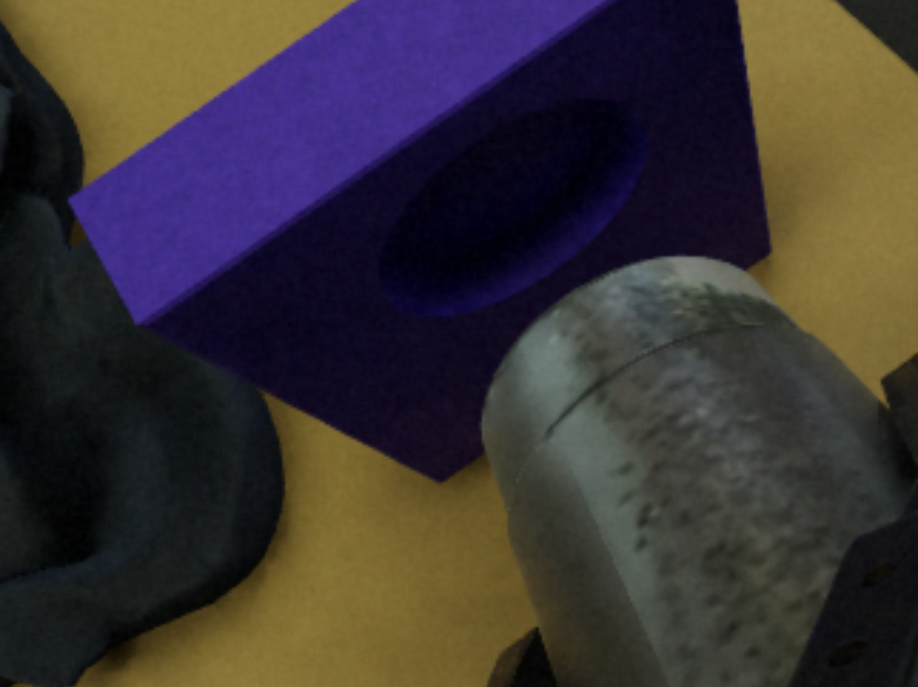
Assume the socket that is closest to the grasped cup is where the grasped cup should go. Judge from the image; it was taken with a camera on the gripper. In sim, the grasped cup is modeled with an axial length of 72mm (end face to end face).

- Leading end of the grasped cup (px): (627, 375)
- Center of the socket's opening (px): (518, 215)
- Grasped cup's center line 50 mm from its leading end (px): (797, 647)
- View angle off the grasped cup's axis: 54°
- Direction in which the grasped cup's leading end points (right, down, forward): [-0.43, -0.69, 0.58]
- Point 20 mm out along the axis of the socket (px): (583, 308)
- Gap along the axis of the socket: 35 mm
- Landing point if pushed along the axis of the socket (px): (506, 203)

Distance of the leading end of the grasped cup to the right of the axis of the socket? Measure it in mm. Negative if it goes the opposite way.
-1

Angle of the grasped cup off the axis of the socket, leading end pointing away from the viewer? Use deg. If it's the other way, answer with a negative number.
18

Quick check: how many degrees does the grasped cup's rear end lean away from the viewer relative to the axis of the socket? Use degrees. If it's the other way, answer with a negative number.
-18

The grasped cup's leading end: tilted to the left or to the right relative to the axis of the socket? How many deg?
Right, 2°

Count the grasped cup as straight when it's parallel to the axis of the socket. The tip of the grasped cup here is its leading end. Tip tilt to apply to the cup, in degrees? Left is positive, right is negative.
+2°

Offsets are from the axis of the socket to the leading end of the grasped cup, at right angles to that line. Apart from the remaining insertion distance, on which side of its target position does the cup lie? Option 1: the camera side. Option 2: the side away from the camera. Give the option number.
1
